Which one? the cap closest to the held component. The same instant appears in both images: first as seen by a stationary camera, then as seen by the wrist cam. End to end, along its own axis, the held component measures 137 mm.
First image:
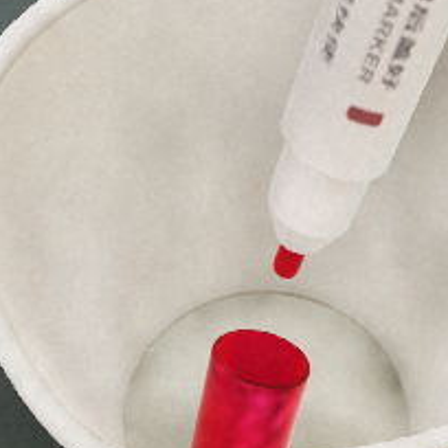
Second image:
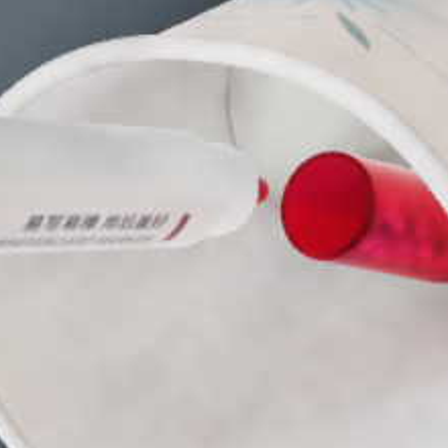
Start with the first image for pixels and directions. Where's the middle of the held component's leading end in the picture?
(283, 273)
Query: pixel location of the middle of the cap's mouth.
(262, 357)
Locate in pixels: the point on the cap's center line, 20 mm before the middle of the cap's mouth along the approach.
(291, 244)
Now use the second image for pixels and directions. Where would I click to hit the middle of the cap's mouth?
(325, 205)
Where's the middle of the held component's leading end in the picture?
(259, 190)
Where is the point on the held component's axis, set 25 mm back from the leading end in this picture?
(171, 188)
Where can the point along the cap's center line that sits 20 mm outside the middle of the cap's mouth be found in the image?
(237, 185)
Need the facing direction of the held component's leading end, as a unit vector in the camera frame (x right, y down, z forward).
[0.62, 0.00, 0.78]
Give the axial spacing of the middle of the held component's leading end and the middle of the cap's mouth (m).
0.015
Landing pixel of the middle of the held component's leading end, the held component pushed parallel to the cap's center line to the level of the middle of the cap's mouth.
(324, 205)
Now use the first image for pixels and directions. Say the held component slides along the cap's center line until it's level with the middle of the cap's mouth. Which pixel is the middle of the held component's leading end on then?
(261, 356)
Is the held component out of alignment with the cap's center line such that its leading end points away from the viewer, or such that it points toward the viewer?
away
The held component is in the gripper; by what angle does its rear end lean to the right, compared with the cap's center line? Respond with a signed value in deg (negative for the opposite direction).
5.6
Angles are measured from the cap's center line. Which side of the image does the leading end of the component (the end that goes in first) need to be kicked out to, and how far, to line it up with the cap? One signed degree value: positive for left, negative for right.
-5.6°
